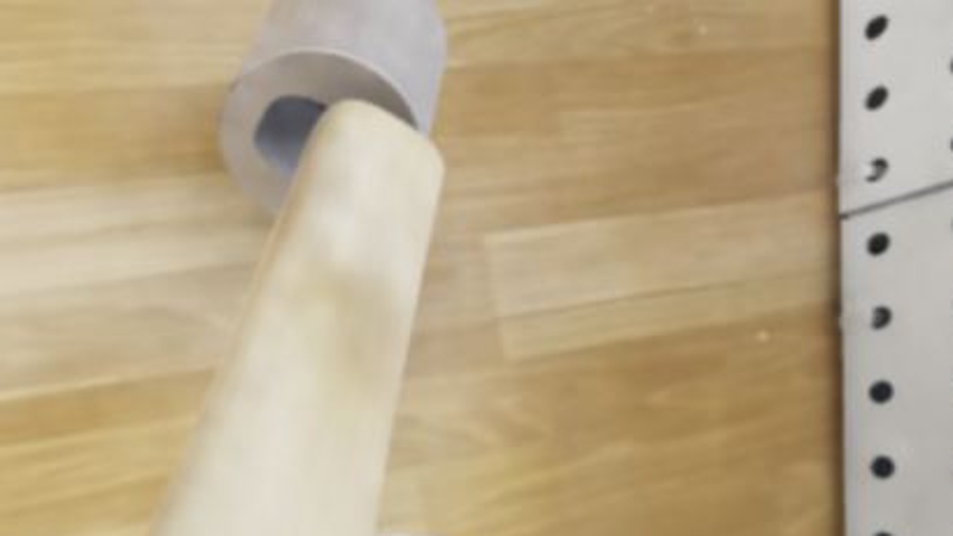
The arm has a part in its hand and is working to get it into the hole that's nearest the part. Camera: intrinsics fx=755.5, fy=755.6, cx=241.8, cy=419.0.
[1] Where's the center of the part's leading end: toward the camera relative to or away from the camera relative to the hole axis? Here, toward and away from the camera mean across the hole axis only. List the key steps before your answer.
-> Leading end at (375,155), hole at (317,150)
Gap along the axis ≈ 8.7 mm
Pushed straight in, it lands at (382,129)
Its miss has a component of 39.3 px toward the camera
Scale that way ≈ 4.12 px/mm
Offset = 39.3 / 4.12 = 9.5 mm
So: Toward
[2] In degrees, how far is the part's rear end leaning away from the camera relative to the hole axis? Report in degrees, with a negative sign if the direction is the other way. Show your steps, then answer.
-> If it were straight, the part would be seen about 36° from end-on
It's seen about 32° from end-on
Its rear end leans 36 - 32 = 4° toward the camera, so its leading end points away from the camera
So: -4
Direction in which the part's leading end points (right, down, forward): [0.27, -0.75, 0.60]
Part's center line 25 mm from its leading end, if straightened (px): (351,238)
